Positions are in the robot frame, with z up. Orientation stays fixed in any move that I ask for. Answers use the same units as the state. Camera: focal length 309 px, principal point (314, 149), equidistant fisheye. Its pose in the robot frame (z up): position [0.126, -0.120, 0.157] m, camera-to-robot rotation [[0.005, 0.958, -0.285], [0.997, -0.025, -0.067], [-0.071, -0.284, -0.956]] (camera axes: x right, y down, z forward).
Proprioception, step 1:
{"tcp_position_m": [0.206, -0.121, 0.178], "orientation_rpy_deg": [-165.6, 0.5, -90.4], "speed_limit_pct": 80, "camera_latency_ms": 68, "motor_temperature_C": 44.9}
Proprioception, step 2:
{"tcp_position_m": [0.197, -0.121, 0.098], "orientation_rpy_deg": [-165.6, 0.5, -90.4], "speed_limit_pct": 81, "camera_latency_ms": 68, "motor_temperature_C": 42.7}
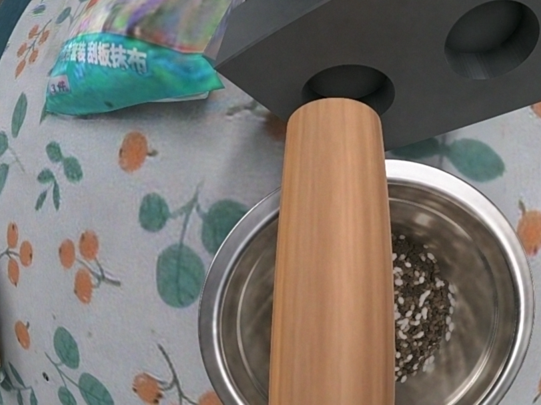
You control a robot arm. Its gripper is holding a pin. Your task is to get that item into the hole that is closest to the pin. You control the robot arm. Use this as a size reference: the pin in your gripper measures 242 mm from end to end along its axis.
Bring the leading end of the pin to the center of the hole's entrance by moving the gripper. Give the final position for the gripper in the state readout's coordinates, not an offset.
[0.188, -0.117, 0.097]
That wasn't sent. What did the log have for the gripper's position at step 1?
[0.206, -0.121, 0.178]
